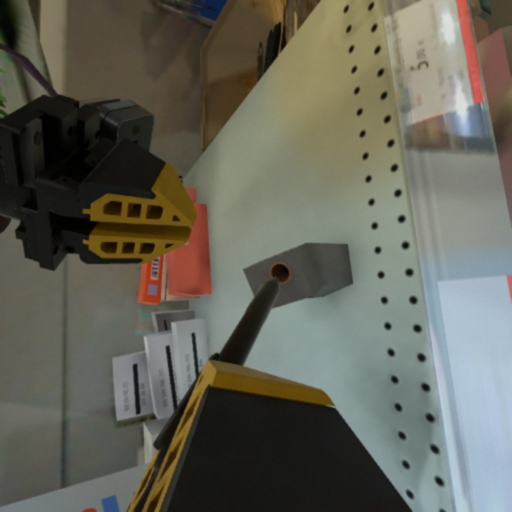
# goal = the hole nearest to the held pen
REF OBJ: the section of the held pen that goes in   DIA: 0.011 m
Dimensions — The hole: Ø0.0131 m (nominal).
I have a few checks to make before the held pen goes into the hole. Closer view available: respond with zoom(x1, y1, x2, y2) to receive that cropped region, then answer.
zoom(210, 230, 310, 330)
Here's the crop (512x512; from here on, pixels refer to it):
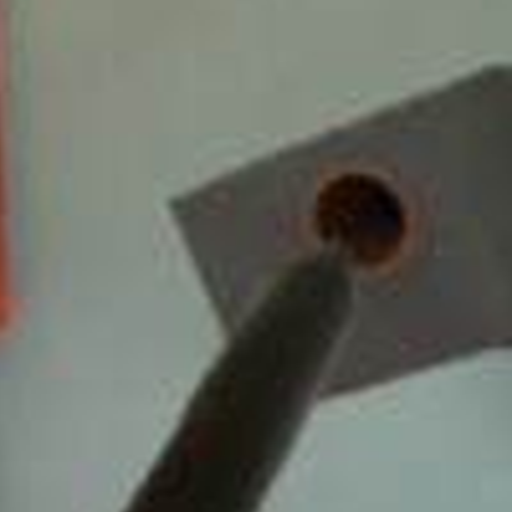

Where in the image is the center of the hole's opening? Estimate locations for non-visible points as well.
(359, 221)

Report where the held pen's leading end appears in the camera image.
(338, 250)

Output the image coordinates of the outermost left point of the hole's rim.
(313, 215)

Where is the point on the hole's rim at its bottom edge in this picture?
(358, 268)

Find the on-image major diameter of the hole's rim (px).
99 px

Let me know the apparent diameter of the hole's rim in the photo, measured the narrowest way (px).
87 px

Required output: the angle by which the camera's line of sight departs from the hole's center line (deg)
27°

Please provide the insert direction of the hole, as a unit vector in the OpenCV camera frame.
[0.44, -0.20, 0.87]

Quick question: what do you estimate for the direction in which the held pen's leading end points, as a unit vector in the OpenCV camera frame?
[0.27, -0.30, 0.91]

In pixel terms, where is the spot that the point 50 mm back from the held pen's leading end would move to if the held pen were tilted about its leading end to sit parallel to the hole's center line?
(137, 384)

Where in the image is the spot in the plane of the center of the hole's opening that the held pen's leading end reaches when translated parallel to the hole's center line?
(390, 215)

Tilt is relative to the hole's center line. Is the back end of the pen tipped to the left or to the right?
right

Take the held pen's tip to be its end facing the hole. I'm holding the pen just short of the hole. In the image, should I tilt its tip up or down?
Down

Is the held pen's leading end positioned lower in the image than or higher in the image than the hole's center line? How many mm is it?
Higher, 1 mm

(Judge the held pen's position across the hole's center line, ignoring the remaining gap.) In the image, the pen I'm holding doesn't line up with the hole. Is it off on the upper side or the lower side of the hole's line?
upper
